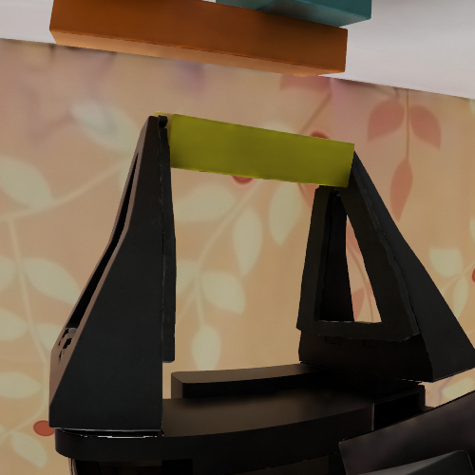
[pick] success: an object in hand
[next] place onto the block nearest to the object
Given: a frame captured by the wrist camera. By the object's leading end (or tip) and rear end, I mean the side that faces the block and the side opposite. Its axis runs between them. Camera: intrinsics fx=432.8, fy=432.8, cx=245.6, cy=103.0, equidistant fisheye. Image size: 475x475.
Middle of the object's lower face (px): (253, 127)
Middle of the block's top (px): (198, 56)
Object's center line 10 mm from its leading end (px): (248, 158)
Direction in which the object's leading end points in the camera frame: [0.16, -0.99, 0.06]
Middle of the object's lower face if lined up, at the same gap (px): (191, 121)
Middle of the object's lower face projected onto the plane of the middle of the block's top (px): (259, 64)
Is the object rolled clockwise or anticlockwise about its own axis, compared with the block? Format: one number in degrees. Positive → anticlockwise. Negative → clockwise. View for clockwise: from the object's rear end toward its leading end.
-1
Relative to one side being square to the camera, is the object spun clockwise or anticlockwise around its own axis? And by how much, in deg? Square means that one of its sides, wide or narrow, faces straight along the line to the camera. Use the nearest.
Clockwise, 23°
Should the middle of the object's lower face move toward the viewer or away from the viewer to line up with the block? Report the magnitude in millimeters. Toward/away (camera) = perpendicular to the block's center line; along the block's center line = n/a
Toward, 5 mm
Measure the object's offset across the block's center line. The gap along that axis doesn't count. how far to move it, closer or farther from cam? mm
closer, 5 mm
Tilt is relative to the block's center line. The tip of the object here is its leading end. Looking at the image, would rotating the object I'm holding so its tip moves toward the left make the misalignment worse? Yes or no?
No
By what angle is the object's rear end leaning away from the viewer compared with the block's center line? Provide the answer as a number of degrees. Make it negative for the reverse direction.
-1
